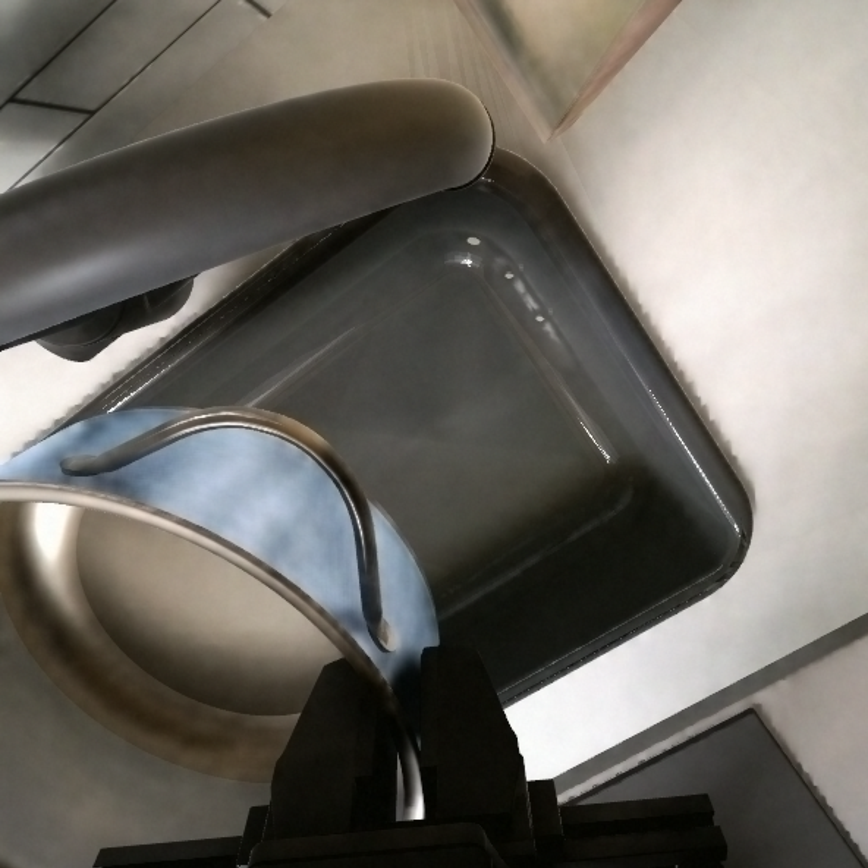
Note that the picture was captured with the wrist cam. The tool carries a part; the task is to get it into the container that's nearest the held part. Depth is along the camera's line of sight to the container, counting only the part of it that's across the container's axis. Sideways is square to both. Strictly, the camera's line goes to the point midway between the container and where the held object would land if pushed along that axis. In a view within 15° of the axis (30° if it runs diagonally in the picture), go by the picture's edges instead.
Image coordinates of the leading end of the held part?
(229, 595)
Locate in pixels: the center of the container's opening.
(353, 541)
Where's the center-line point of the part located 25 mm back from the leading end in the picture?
(183, 662)
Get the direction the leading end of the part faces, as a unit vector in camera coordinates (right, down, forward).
[0.15, -0.46, 0.88]
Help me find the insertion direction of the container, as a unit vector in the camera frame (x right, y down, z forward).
[0.04, -0.34, 0.94]
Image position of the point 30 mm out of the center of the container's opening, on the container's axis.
(335, 582)
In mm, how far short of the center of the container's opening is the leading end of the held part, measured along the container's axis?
76 mm
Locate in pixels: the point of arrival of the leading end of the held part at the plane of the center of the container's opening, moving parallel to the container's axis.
(303, 486)
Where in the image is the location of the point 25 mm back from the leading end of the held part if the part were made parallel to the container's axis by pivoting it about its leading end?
(192, 651)
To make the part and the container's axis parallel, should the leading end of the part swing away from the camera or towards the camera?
Away
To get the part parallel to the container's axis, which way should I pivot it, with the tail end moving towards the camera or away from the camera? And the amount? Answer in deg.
10 degrees towards
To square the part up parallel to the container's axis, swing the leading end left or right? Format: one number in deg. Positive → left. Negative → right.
1
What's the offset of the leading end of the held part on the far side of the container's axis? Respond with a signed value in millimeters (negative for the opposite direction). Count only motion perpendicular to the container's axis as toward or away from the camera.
-10
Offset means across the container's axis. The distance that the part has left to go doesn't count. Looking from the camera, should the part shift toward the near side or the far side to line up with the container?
Far side
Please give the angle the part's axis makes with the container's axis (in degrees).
10
